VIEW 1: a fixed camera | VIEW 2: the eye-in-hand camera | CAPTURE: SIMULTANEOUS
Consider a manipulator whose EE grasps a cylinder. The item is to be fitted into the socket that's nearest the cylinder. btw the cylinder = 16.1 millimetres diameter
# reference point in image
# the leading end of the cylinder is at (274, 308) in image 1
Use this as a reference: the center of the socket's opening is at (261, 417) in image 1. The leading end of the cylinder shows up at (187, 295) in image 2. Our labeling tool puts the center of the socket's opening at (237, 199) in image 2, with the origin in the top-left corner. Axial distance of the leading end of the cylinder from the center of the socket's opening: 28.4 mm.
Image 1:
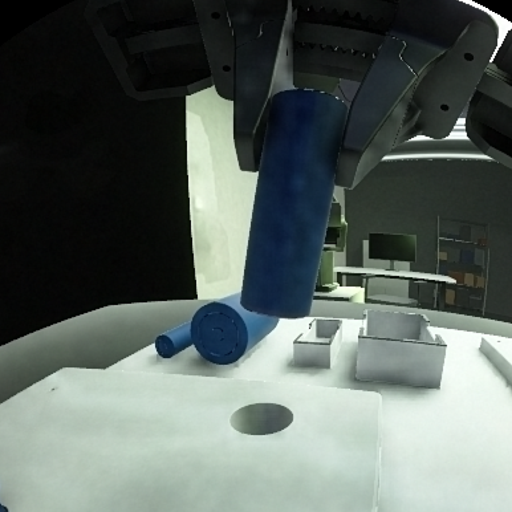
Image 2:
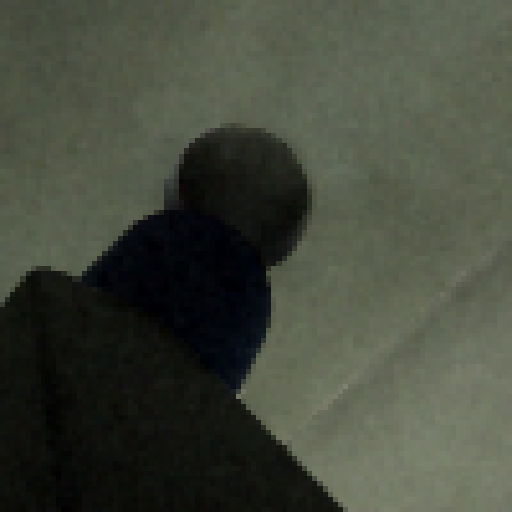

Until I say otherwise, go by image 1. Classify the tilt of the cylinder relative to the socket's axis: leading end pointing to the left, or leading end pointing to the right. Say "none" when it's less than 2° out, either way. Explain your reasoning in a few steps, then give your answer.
Leading end at (274, 308)
30 mm back along its center line: (296, 179)
If it were straight, that would be at (268, 179)
The difference has a component of 27.2 px to the right
At about 4.72 px/mm, that's 27.2 / 4.72 = 5.8 mm
Its back end leans asin(5.8 / 30) = 11° that way, so its leading end points to the left
Answer: left
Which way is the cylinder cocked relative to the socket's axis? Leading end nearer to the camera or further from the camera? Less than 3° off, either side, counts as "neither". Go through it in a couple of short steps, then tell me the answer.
If it were straight, the cylinder would be seen about 80° from end-on
It's seen about 76° from end-on
Its back end leans 80 - 76 = 4° nearer to the camera, so its leading end points further from the camera
Answer: further
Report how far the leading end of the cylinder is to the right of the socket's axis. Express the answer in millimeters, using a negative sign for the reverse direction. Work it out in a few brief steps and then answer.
Leading end at (274, 308), socket at (261, 417)
Gap along the axis ≈ 28.4 mm
Pushed straight in, it lands at (279, 416)
Its miss has a component of 18.4 px to the right
Scale that way ≈ 3.79 px/mm
Offset = 18.4 / 3.79 = 4.9 mm
Answer: 4.9
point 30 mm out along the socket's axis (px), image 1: (253, 302)
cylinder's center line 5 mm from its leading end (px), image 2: (171, 316)
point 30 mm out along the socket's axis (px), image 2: (214, 252)
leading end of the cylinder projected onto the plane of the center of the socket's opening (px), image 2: (214, 237)
